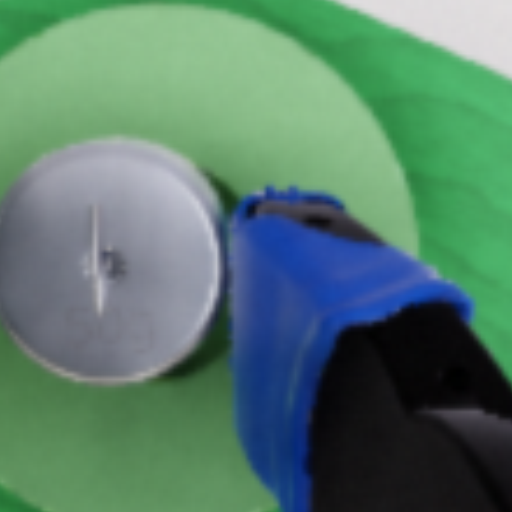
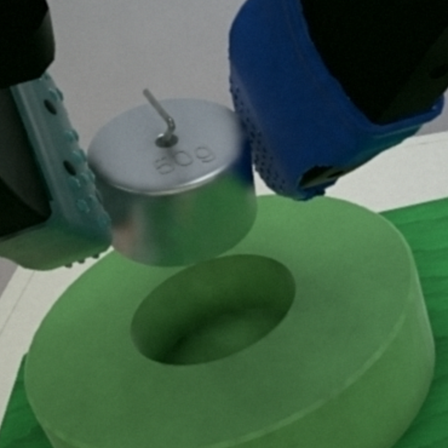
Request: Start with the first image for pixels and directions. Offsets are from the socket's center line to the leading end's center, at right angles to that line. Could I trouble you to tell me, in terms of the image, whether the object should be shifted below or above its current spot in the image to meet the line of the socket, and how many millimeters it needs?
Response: Below, 1 mm
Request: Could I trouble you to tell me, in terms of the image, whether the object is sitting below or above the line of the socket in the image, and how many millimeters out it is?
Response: Above, 1 mm
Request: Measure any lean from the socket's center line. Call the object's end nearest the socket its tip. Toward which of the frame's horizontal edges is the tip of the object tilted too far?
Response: Toward the top edge
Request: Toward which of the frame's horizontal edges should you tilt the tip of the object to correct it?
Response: Toward the bottom edge
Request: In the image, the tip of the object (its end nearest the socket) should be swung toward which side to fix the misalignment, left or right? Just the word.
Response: right
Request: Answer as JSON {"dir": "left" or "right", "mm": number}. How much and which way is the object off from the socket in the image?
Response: {"dir": "right", "mm": 1}
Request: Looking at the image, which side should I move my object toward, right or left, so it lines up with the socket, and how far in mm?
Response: Left, 1 mm
